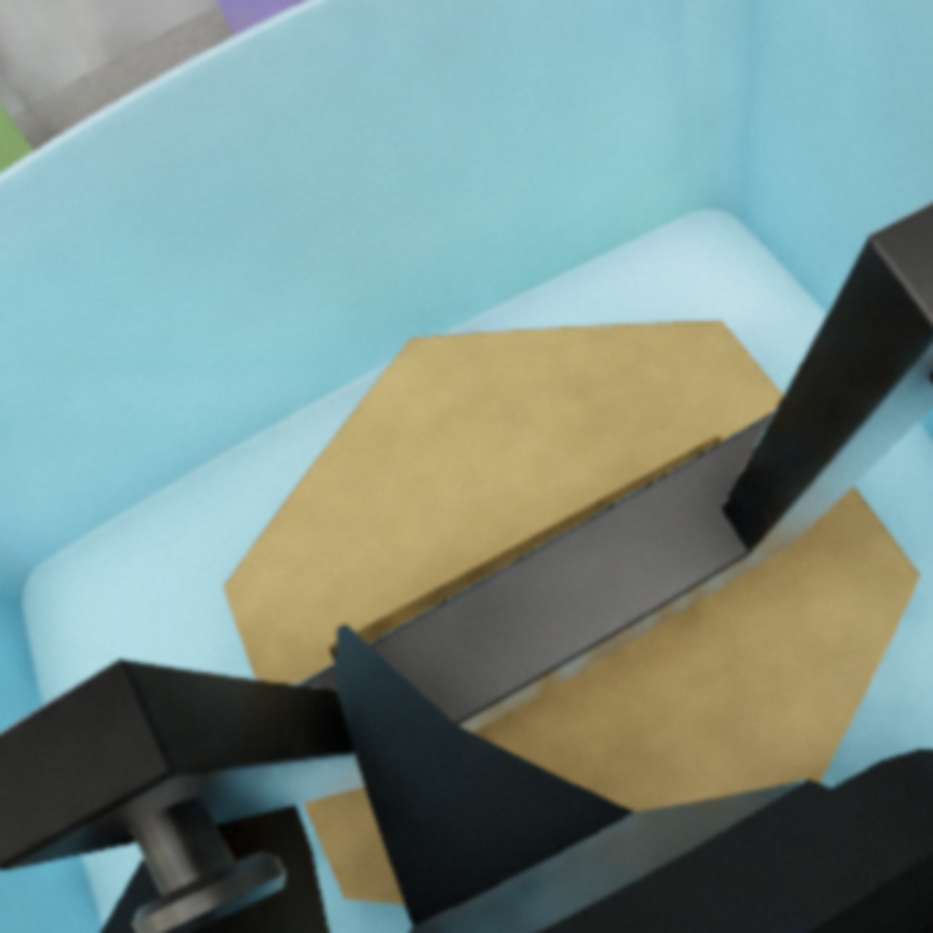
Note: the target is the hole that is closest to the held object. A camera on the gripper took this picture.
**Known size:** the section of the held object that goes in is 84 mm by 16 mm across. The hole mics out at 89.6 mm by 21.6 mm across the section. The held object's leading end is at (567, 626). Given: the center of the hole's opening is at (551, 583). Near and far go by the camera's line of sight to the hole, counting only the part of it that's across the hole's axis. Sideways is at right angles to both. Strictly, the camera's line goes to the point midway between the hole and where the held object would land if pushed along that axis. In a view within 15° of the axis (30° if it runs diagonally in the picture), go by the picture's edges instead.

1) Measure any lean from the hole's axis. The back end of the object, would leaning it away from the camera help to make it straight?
Yes

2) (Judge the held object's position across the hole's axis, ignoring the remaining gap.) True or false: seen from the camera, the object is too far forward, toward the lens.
True

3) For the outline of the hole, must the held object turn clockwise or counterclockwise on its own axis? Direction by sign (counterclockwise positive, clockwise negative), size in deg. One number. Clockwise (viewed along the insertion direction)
-1.0

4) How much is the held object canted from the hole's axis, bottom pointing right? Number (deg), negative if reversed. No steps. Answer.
-0.4
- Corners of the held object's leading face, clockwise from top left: (340, 703), (744, 470), (792, 544), (382, 782)
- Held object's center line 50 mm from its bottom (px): (551, 582)
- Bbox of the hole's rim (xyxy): [327, 434, 778, 741]
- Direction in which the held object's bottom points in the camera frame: [0.06, 0.23, 0.97]
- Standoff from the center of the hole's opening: 11 mm
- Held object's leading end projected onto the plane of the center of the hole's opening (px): (574, 644)
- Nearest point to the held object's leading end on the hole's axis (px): (542, 562)
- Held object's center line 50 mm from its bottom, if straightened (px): (513, 498)
